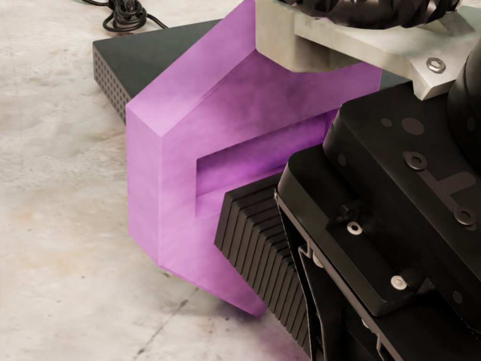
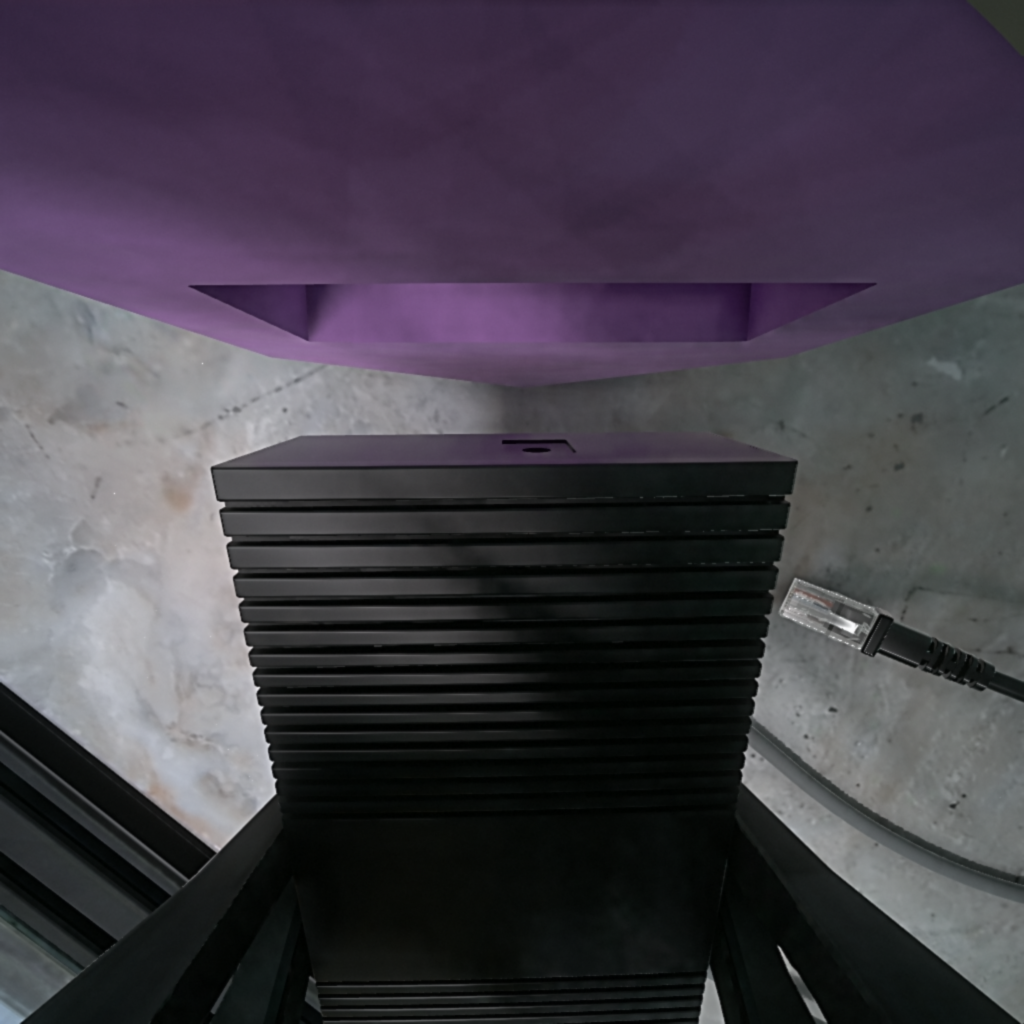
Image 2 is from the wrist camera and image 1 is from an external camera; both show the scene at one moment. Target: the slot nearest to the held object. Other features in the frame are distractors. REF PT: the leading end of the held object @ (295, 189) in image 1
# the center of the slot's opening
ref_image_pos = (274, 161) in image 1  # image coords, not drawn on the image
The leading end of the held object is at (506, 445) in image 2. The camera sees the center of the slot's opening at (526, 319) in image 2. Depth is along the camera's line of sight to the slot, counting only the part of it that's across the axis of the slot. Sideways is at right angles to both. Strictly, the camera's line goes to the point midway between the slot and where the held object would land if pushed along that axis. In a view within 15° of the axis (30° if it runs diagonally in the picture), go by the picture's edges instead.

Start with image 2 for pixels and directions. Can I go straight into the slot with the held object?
Not yet. Swing the held object's rear end 9° closer to the camera, pivoting on its leading end. Turn it 2° counterclockwise, as seen from its rear end. Shift the held object 3 mm right and 2 mm closer to the camera. Then slide it straight in.
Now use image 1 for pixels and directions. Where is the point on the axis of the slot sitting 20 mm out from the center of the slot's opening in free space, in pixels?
(307, 189)
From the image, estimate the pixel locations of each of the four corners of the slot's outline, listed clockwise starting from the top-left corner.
(196, 158), (350, 103), (341, 164), (194, 222)
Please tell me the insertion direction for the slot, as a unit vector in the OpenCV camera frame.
[-0.58, -0.51, 0.64]
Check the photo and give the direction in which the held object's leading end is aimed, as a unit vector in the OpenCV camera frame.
[-0.57, -0.62, 0.54]
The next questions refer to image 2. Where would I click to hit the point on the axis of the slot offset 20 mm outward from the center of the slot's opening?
(524, 473)
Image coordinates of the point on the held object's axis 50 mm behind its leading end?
(509, 737)
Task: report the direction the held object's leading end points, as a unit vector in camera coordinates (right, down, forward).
[-0.01, -0.95, -0.30]
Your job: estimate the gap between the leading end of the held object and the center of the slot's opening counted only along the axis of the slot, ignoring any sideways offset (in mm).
16 mm
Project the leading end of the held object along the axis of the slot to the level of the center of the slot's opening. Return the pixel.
(506, 322)
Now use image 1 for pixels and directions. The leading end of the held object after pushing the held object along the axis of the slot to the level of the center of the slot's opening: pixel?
(268, 167)
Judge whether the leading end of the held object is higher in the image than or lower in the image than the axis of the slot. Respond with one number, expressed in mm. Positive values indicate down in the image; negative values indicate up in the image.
3
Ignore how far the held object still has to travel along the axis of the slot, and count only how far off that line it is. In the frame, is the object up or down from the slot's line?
It's down from the line in the frame.
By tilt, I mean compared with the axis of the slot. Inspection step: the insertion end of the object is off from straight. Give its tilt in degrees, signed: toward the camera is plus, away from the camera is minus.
7°
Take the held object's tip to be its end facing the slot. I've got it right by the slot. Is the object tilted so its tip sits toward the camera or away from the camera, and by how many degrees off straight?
Tip toward the camera, 7°
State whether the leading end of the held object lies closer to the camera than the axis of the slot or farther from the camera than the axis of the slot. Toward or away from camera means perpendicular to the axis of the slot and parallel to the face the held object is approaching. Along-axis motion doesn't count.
closer
